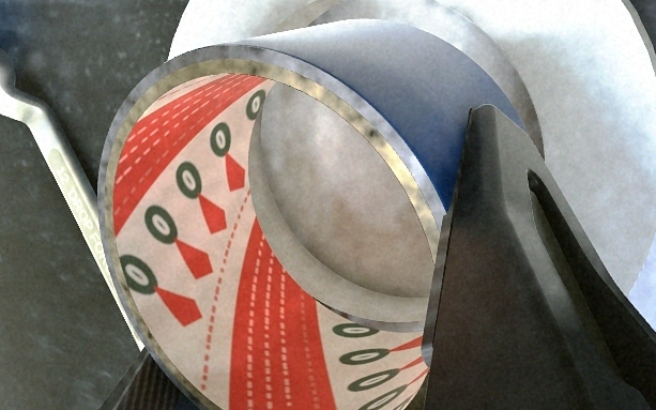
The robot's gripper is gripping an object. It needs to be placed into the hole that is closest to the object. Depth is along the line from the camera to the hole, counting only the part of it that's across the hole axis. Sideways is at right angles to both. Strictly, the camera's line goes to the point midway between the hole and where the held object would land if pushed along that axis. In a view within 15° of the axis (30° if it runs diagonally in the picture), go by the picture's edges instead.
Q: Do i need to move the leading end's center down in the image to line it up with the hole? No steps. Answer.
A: No

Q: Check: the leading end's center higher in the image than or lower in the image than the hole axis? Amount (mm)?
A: Lower, 6.5 mm

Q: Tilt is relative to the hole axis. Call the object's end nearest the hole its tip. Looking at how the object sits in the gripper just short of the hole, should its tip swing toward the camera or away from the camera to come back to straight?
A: Its tip should swing 6° away from the camera.

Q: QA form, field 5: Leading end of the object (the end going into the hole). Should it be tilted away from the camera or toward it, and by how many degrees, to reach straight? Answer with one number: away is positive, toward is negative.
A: 6°

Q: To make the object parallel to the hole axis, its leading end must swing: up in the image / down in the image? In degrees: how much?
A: Down, 1°
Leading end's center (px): (370,195)
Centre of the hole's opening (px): (369,165)
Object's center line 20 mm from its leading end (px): (328,222)
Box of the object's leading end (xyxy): [233, 19, 544, 348]
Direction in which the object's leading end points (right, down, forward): [0.52, -0.32, 0.79]
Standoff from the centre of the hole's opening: 5.4 mm
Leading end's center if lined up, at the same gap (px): (361,170)
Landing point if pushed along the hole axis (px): (378,190)
